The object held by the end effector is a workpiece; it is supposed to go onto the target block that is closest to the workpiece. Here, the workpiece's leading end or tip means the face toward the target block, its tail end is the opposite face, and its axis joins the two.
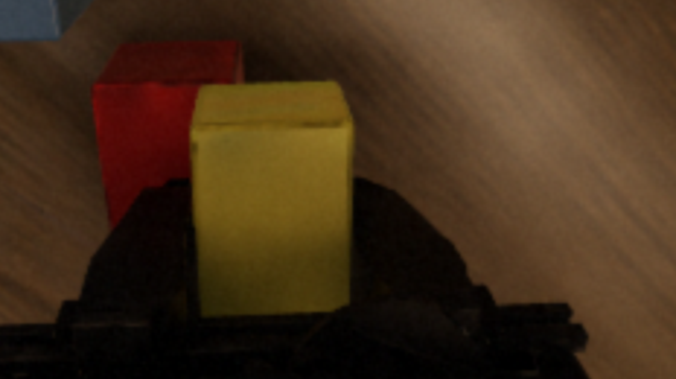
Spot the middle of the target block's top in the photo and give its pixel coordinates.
(173, 211)
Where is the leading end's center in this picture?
(269, 216)
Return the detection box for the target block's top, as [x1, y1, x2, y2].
[86, 79, 248, 324]
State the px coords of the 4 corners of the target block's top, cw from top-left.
(86, 81), (235, 79), (248, 322), (120, 324)
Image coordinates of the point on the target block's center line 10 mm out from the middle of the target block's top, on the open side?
(167, 232)
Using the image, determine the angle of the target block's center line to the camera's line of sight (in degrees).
29 deg
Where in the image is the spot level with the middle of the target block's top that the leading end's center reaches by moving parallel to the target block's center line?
(270, 206)
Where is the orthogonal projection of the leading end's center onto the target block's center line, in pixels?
(170, 221)
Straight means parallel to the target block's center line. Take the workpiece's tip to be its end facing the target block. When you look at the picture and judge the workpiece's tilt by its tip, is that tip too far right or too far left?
The tip is too far left.
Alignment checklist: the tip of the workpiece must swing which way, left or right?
right
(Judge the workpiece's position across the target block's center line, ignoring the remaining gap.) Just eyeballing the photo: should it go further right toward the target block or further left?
It should go further left.
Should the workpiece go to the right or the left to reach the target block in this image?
The left
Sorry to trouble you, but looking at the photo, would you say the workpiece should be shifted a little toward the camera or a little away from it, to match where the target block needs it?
away
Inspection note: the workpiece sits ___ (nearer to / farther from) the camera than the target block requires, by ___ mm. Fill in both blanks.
Nearer to, 5.2 mm
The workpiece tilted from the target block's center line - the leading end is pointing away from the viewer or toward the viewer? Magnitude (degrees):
Away, 5 deg
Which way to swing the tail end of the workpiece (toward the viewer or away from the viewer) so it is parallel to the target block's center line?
Away
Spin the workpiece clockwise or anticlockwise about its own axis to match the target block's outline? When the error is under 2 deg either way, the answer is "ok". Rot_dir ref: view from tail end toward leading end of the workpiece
ok
